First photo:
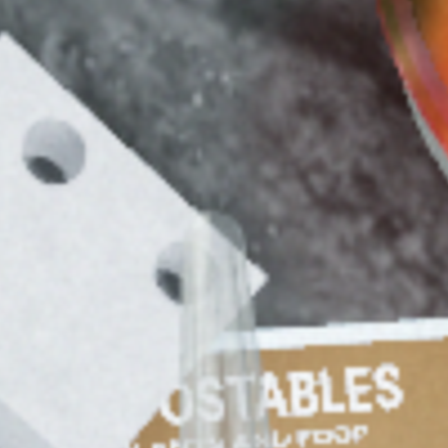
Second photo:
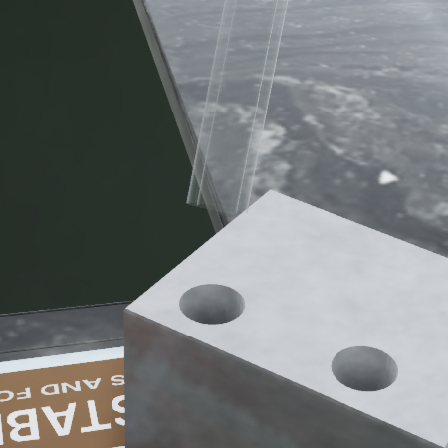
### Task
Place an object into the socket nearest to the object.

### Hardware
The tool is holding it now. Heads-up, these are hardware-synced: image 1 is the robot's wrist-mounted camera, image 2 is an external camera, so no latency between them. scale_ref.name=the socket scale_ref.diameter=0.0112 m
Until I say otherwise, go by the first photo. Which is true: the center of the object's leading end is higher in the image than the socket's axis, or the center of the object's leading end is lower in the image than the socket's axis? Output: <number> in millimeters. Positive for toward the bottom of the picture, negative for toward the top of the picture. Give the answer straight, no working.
0.2

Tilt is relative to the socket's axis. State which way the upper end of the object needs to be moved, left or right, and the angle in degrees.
Right, 12 degrees

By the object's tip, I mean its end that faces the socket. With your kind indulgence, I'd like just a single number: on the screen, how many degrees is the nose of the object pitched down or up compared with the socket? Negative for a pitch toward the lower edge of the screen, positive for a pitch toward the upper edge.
+28°
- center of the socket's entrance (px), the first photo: (185,272)
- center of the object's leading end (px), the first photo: (213,243)
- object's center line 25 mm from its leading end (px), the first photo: (215,281)
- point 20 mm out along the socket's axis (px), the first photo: (214,241)
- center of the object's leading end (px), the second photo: (216,208)
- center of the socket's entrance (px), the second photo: (212,303)
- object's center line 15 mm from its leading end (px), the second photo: (234,118)
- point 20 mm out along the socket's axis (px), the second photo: (216,207)
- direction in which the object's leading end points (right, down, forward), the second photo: [-0.20, 0.98, 0.05]
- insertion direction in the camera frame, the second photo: [-0.14, 0.82, 0.55]
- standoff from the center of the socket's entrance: 19.6 mm
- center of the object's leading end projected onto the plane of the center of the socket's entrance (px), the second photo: (212,302)
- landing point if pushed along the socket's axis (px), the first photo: (185,273)

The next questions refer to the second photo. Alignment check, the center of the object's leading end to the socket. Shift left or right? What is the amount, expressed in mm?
0.0 mm

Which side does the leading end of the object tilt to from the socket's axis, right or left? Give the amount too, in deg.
left, 8°

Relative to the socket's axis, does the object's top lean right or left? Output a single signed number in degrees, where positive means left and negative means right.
-8
